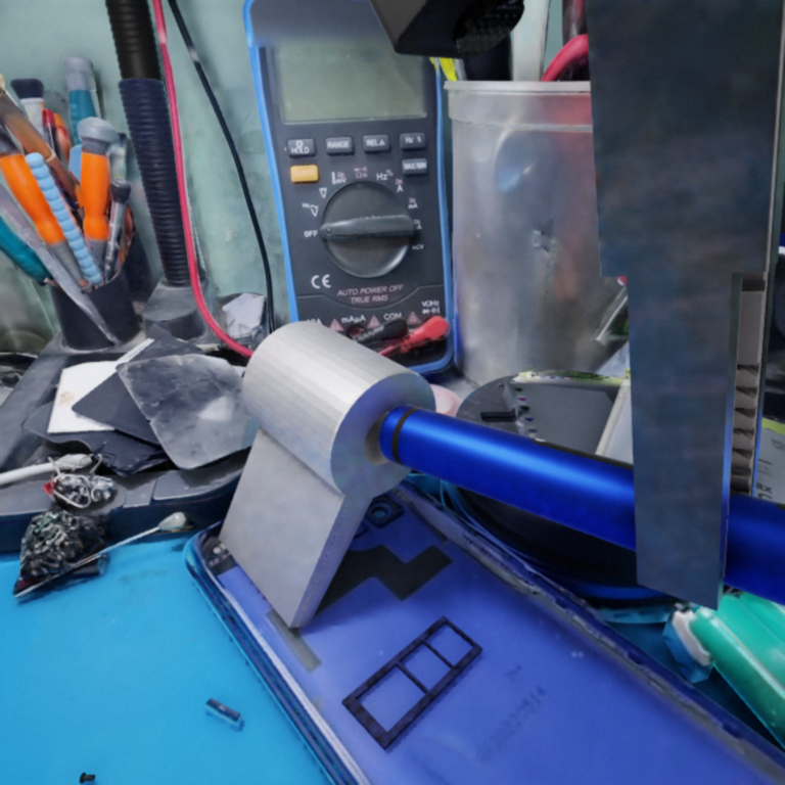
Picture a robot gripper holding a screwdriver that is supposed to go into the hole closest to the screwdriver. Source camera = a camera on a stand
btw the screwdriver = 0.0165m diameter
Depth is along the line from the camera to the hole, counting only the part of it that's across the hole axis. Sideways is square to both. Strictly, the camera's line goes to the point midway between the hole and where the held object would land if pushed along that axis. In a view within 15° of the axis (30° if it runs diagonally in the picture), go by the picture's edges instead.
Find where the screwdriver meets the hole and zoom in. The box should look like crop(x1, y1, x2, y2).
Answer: crop(250, 270, 570, 590)
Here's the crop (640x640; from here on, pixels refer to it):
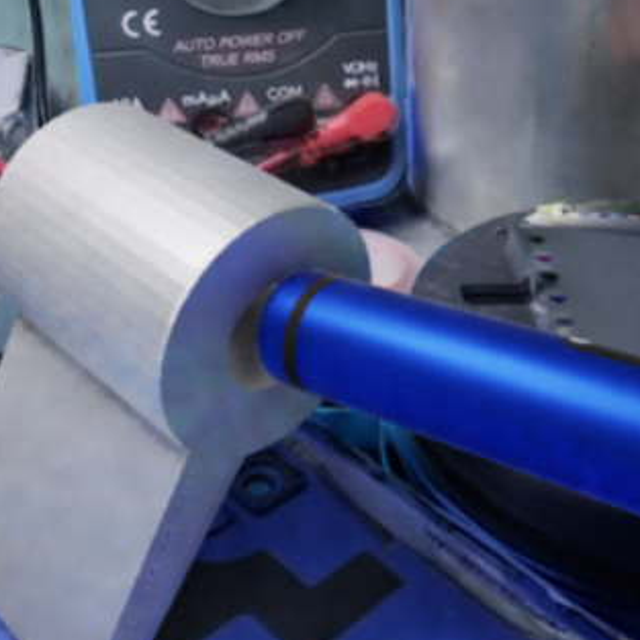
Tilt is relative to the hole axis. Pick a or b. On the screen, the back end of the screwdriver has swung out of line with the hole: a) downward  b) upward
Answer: b
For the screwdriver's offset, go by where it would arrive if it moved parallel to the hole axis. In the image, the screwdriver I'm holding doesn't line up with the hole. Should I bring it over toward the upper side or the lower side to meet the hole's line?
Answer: lower
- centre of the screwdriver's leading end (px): (290, 323)
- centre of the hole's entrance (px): (274, 336)
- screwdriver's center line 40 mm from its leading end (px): (552, 406)
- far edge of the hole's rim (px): (304, 355)
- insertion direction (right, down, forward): [-0.66, -0.38, 0.64]
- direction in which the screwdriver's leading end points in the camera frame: [-0.74, -0.19, 0.64]
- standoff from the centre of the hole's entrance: 2 mm
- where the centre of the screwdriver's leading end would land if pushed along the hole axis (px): (279, 317)
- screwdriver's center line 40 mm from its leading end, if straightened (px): (524, 473)
